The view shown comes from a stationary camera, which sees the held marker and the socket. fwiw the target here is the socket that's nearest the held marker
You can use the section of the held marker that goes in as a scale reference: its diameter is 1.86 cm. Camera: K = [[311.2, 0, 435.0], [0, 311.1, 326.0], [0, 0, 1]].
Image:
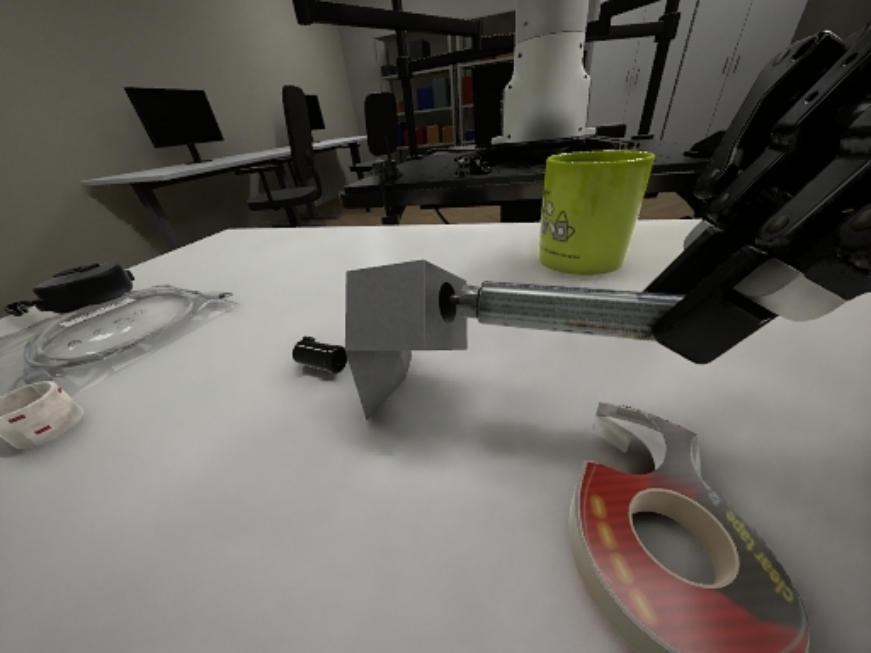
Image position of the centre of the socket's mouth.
(448, 302)
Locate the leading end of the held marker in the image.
(449, 299)
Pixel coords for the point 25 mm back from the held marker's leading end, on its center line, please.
(507, 303)
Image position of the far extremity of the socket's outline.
(456, 302)
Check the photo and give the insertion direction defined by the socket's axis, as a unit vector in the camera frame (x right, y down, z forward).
[-0.89, 0.03, 0.46]
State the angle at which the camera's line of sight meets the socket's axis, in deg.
65
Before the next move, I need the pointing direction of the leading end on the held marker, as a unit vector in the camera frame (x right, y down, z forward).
[-0.97, -0.10, 0.22]
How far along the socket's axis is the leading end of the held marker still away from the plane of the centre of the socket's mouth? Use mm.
3 mm
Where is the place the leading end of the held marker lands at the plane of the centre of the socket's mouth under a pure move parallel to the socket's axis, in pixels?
(443, 299)
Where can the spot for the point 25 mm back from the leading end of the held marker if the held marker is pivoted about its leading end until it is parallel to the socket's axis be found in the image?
(505, 294)
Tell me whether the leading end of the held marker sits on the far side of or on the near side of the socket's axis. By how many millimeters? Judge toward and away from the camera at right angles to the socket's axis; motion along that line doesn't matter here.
5 mm to the near side
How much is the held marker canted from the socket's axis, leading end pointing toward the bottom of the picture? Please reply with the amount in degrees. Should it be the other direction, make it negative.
-9
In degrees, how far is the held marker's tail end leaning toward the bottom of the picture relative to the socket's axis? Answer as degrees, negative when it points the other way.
9
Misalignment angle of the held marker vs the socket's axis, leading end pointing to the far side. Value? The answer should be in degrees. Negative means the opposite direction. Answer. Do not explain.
-14
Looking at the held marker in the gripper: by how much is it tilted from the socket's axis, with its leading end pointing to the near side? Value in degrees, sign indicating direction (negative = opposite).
14
